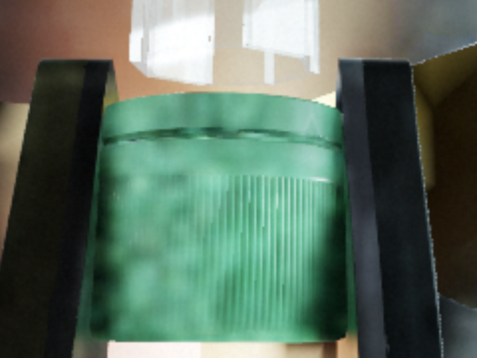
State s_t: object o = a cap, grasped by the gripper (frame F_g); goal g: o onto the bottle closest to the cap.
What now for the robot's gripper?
Move the cap 3 mm further from the camera. Then slide it straight on.

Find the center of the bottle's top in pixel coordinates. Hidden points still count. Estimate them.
(226, 66)

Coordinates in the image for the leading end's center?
(222, 116)

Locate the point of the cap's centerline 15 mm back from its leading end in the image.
(219, 272)

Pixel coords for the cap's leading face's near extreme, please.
(223, 90)

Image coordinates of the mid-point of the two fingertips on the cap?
(224, 103)

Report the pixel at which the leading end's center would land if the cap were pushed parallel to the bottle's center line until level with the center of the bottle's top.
(224, 61)
